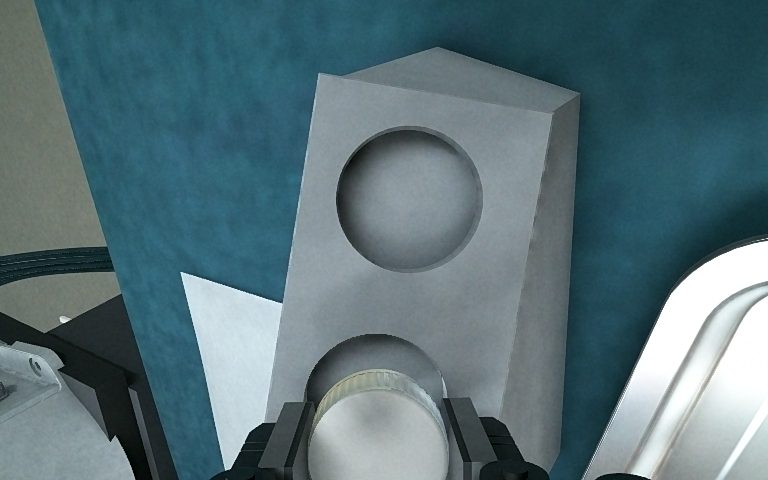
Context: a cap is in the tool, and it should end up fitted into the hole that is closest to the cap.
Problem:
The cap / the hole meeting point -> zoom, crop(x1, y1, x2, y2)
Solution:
crop(180, 180, 480, 480)
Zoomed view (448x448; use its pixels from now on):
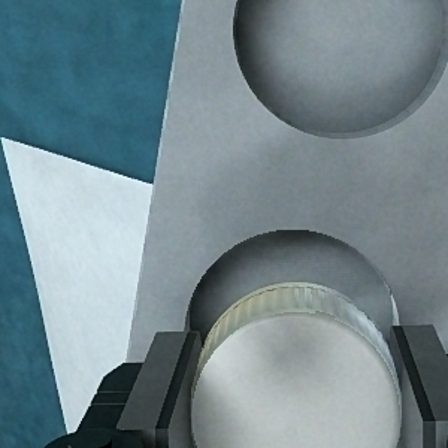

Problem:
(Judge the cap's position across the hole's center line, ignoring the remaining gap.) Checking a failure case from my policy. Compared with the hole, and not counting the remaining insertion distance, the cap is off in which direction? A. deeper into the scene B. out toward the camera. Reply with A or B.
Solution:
A

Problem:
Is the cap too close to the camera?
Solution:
No.

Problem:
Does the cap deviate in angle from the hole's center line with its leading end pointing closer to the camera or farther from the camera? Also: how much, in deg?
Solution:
farther, 2°

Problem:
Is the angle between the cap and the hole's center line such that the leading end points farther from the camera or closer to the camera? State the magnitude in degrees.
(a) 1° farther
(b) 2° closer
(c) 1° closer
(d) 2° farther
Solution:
d

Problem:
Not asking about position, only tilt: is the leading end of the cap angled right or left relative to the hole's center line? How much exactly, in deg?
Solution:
0°
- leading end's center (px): (295, 379)
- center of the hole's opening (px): (292, 336)
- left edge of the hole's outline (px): (183, 340)
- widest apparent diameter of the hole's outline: 216 px
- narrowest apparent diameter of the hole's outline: 210 px
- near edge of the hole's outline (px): (288, 229)
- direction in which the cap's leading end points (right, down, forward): [-0.01, -0.02, 1.00]
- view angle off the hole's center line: 18°

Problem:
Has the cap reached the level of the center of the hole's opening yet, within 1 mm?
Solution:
no
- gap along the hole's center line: 12.3 mm
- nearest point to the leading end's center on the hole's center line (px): (292, 360)
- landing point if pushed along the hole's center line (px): (294, 354)
